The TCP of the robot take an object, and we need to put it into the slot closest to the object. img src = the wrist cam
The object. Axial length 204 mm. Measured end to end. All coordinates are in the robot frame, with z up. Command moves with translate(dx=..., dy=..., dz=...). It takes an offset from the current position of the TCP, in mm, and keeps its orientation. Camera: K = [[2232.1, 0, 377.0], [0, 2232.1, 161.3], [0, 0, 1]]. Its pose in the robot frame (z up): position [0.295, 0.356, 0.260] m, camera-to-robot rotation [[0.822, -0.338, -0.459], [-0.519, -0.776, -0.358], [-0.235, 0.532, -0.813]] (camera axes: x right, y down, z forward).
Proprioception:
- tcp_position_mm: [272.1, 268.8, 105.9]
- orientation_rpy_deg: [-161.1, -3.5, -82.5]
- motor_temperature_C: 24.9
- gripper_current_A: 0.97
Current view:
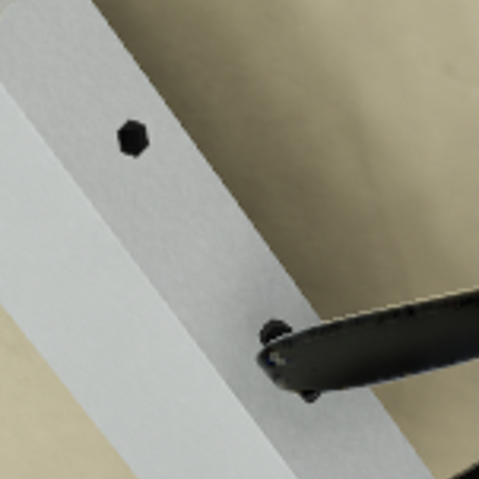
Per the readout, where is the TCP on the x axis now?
272.1
